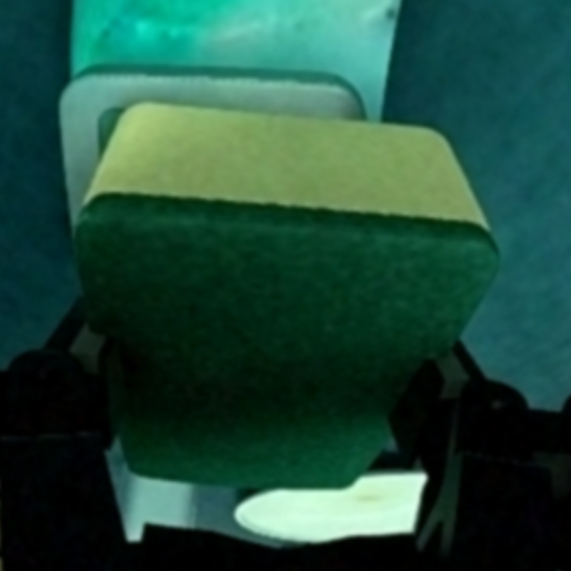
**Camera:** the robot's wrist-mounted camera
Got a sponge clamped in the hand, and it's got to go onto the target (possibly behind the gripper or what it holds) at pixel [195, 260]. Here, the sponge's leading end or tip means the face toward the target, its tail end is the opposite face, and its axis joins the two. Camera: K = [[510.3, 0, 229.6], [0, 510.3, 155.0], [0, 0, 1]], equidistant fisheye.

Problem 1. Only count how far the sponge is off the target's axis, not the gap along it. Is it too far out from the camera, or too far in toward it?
Too far out from the camera, 1.5 mm.
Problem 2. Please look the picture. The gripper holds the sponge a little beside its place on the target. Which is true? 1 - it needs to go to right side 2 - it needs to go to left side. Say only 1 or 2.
2
